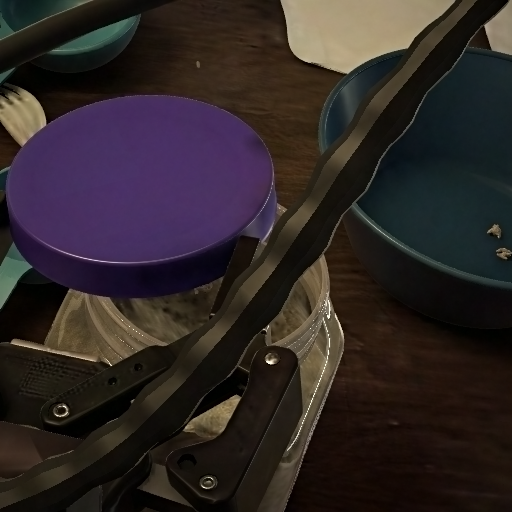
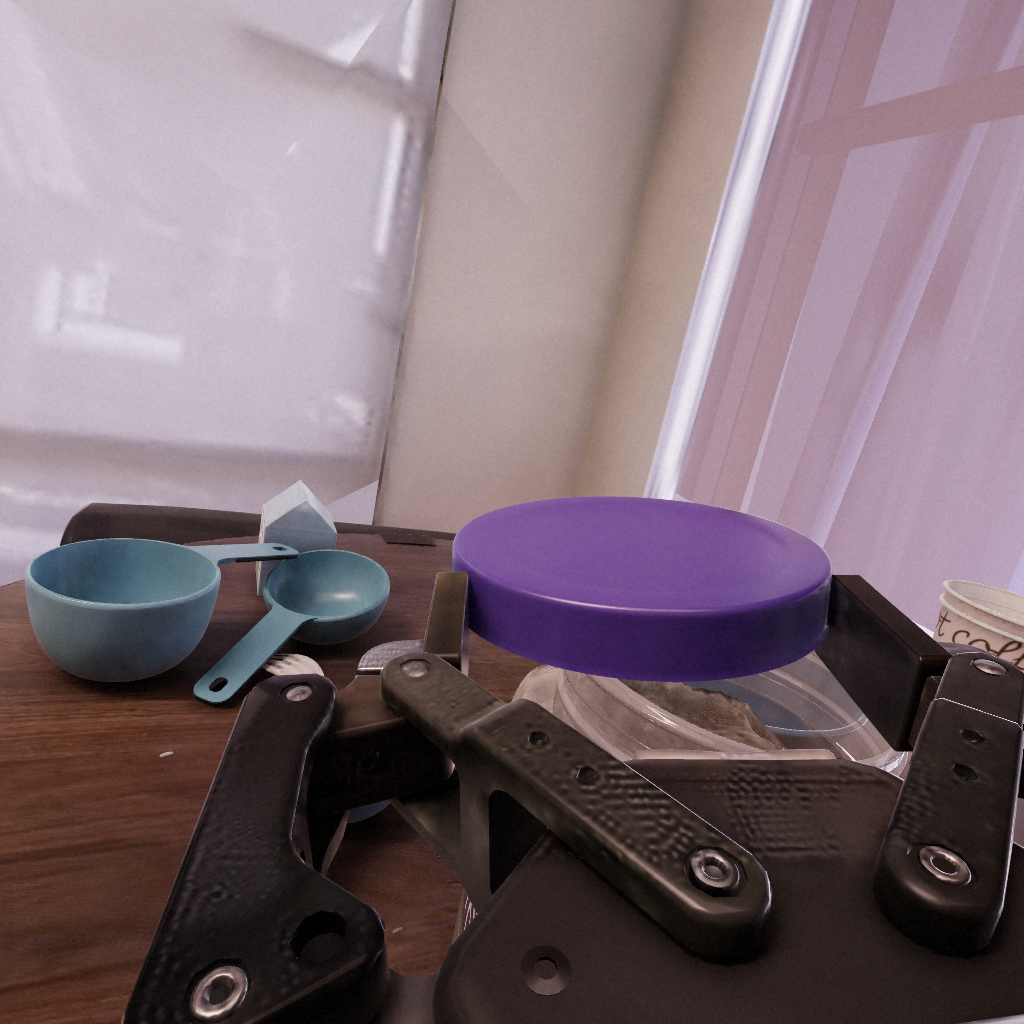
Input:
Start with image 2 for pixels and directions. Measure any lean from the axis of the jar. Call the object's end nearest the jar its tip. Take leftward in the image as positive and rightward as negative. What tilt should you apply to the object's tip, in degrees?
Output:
11°

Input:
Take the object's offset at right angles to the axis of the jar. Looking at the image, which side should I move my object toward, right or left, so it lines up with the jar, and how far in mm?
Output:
Right, 29.4 mm
